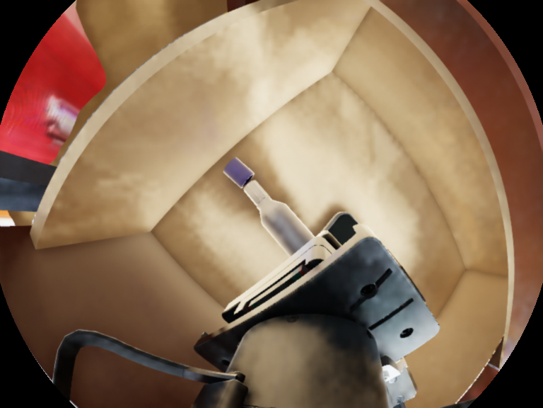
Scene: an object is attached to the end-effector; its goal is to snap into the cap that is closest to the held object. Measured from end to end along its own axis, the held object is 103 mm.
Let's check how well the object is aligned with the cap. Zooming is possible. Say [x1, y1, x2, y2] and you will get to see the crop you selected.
[220, 150, 320, 250]
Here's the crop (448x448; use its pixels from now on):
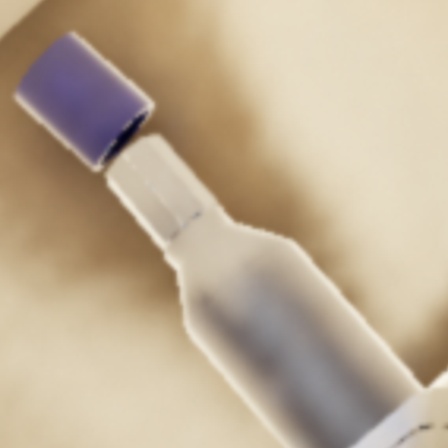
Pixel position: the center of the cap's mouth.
(124, 137)
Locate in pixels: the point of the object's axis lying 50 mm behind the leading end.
(303, 357)
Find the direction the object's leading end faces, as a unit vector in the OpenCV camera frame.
[-0.64, -0.73, 0.22]
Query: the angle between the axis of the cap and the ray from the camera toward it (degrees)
83°
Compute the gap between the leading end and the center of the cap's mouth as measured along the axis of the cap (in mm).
4.8 mm
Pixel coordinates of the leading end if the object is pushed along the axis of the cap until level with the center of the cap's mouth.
(115, 142)
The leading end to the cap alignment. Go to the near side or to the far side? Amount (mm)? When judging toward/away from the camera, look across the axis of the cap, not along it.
Unclear from this view: somewhere between 12.0 mm to the near side and 8.0 mm to the far side. A closer look or another angle would help.
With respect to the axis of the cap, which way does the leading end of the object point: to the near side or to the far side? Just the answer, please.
far side
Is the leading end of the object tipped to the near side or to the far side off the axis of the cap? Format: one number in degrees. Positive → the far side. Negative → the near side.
15
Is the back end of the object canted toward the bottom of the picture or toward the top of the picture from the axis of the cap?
down
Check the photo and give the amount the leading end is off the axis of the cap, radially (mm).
5.7 mm
